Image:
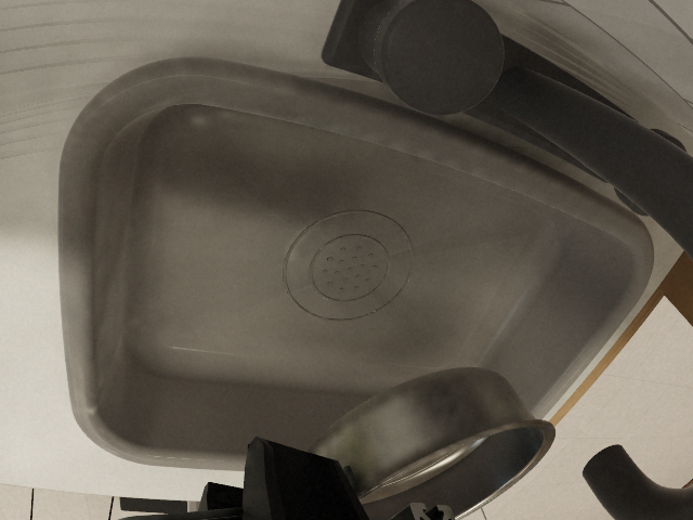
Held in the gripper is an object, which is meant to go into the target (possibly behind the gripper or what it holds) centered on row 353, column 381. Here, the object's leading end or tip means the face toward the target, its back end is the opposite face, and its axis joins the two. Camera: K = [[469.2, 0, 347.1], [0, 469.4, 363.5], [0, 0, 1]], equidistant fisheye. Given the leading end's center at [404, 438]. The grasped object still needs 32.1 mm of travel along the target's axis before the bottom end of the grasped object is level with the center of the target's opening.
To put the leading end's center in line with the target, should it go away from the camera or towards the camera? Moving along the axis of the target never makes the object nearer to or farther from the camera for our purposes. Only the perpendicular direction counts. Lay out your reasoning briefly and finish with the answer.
Leading end at [404, 438], target at [381, 353]
Gap along the axis ≈ 32.1 mm
Pushed straight in, it lands at [382, 377]
Its miss has a component of 22.8 px away from the camera
Scale that way ≈ 1.6 px/mm
Offset = 22.8 / 1.6 = 14.2 mm
So: Towards

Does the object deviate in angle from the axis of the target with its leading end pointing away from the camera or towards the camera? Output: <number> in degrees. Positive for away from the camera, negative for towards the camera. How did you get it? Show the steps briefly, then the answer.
Leading end at [404, 438]
20 mm back along its center line: [427, 483]
If it were straight, that would be at [419, 483]
The difference has a component of 3.8 px away from the camera
At about 1.2 px/mm, that's 3.8 / 1.2 = 3.2 mm
Its back end leans asin(3.2 / 20) = 9° that way, so its leading end points towards the camera
So: -9

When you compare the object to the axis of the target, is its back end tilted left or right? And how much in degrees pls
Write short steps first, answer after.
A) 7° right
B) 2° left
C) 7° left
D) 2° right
Leading end at [404, 438]
20 mm back along its center line: [427, 483]
If it were straight, that would be at [419, 483]
The difference has a component of 6.9 px right
At about 2.78 px/mm, that's 6.9 / 2.78 = 2.5 mm
Its back end leans asin(2.5 / 20) = 7° that way, so its leading end points left
So: A

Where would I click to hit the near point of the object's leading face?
[387, 385]

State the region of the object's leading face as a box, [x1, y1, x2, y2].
[297, 363, 502, 494]

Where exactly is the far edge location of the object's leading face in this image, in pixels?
[414, 472]

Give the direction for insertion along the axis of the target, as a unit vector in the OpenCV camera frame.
[-0.21, -0.71, 0.68]

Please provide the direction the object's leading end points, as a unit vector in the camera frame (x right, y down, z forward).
[-0.36, -0.75, 0.56]
